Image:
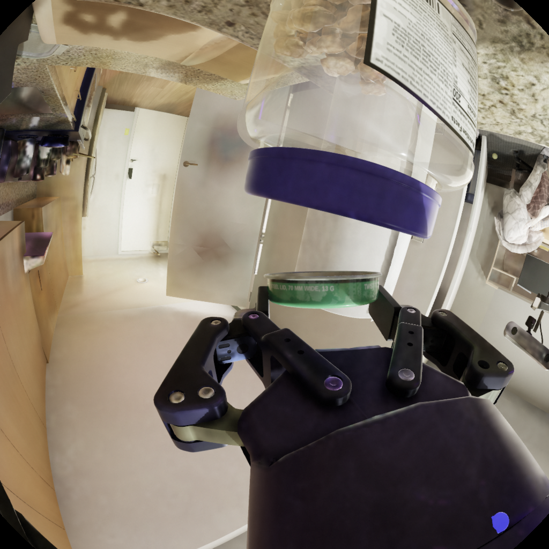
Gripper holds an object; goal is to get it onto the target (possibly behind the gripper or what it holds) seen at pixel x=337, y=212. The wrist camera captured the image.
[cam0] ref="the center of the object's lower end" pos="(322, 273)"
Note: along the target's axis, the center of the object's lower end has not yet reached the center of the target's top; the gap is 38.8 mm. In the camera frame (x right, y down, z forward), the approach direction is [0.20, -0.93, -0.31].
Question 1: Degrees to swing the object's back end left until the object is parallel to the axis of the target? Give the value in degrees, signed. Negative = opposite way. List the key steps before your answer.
Leading end at (322, 273)
10 mm back along its center line: (323, 288)
If it were straight, that would be at (319, 287)
The difference has a component of 4.2 px right
At about 1.56 px/mm, that's 4.2 / 1.56 = 2.7 mm
Its back end leans asin(2.7 / 10) = 16° that way, so its leading end points left
Answer: 16
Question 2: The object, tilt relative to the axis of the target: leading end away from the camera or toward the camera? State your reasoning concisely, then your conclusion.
Leading end at (322, 273)
10 mm back along its center line: (323, 288)
If it were straight, that would be at (319, 287)
The difference has a component of 1.0 px toward the camera
At about 0.5 px/mm, that's 1.0 / 0.5 = 2.0 mm
Its back end leans asin(2.0 / 10) = 12° that way, so its leading end points away from the camera
Answer: Away
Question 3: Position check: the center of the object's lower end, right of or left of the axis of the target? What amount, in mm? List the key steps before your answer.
Leading end at (322, 273), target at (337, 212)
Gap along the axis ≈ 38.8 mm
Pushed straight on, it lands at (337, 212)
Its miss has a component of 0.5 px right
Scale that way ≈ 1.65 px/mm
Offset = 0.5 / 1.65 = 0.3 mm
Answer: 0.3 mm right
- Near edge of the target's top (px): (336, 215)
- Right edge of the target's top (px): (423, 237)
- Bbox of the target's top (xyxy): [244, 193, 428, 240]
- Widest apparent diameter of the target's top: 189 px
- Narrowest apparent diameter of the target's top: 7 px
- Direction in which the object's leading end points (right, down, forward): [-0.02, -1.00, -0.04]
